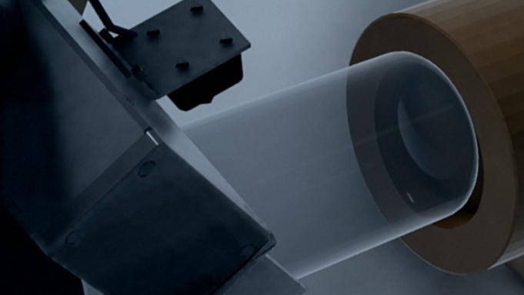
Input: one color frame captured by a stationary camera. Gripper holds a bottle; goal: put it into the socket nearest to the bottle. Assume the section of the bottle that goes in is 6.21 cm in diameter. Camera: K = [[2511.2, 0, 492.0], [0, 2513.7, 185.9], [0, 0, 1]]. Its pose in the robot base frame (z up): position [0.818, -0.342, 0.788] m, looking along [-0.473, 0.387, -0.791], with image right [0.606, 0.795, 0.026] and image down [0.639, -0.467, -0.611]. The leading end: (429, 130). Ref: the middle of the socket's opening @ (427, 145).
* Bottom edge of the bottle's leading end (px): (457, 205)
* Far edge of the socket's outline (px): (383, 162)
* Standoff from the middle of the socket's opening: 1.3 mm
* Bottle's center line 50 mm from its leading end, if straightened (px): (317, 172)
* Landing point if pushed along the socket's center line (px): (431, 129)

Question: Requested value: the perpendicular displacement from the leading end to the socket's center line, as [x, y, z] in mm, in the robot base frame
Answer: [0.2, -2.0, -7.8]

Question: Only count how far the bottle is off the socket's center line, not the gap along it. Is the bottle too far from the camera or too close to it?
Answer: Too close to the camera, by 6.3 mm.

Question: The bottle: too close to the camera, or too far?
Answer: Too close

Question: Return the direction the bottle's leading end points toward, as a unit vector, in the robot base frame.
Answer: [-0.01, 0.97, -0.25]
